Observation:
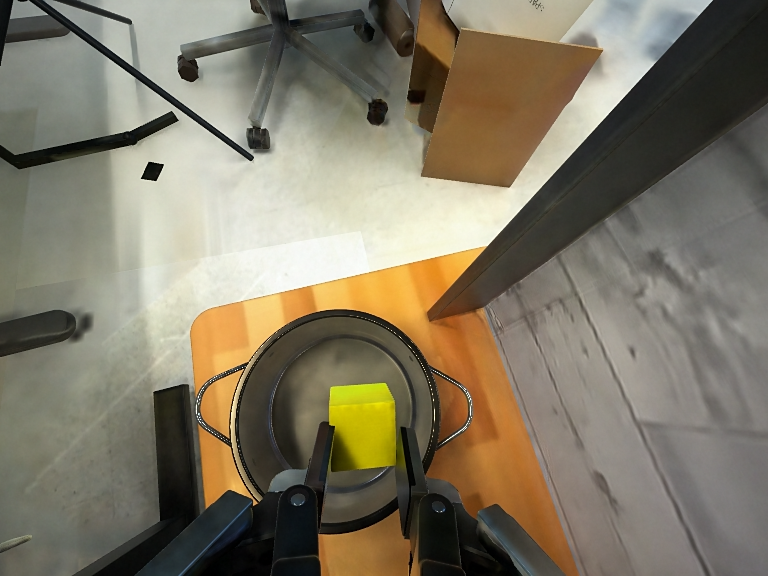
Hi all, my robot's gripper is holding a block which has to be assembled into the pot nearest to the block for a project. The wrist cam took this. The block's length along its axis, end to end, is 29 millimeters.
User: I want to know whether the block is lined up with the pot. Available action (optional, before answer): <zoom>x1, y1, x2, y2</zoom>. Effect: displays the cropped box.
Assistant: <zoom>90, 156, 510, 576</zoom>
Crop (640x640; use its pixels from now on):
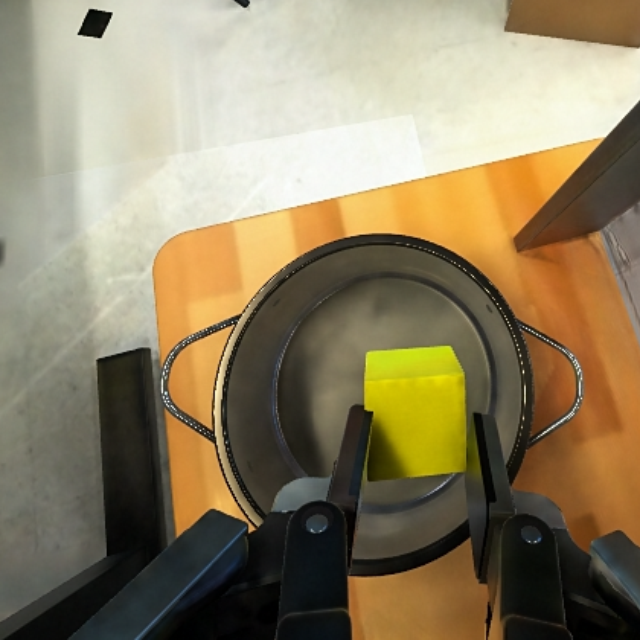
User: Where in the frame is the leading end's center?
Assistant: (410,389)
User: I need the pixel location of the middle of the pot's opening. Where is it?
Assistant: (377,387)
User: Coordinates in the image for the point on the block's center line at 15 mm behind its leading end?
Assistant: (413,407)
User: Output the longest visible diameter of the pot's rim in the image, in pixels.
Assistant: 321
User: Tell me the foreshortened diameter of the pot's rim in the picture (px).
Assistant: 295
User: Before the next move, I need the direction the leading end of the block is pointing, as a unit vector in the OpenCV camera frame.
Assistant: [-0.14, 0.00, 0.99]
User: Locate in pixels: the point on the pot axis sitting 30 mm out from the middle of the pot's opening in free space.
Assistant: (370,390)
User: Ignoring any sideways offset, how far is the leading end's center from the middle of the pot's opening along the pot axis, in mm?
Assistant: Hard to tell when looking along the axis: about 27 to 49 mm. A look from the side would settle it.
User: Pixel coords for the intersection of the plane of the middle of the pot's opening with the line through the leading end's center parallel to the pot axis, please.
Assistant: (411,386)
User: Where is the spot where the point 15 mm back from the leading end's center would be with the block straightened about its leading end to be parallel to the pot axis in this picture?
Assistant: (410,391)
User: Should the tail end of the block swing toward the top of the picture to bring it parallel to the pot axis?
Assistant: yes
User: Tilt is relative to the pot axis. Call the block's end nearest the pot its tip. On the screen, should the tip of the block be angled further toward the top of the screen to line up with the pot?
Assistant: No
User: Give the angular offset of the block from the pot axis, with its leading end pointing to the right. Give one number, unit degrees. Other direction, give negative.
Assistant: -4
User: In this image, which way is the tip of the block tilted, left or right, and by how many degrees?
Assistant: Left, 4 degrees
